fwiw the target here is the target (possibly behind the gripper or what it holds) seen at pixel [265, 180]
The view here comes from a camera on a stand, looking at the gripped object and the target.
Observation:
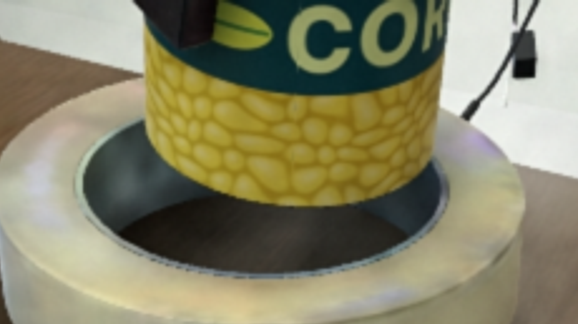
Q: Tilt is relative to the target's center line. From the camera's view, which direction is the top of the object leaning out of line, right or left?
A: Right

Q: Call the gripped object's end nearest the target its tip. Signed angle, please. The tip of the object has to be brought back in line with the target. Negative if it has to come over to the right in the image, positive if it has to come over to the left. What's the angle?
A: -2.4°

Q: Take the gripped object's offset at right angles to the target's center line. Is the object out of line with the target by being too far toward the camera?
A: No

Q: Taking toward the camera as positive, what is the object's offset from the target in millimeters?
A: -15.3 mm

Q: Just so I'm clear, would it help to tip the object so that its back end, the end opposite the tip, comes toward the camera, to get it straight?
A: No

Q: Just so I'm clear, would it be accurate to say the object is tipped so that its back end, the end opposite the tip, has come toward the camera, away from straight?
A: Yes

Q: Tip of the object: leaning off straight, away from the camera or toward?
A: Away

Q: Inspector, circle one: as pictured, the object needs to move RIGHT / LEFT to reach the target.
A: Left
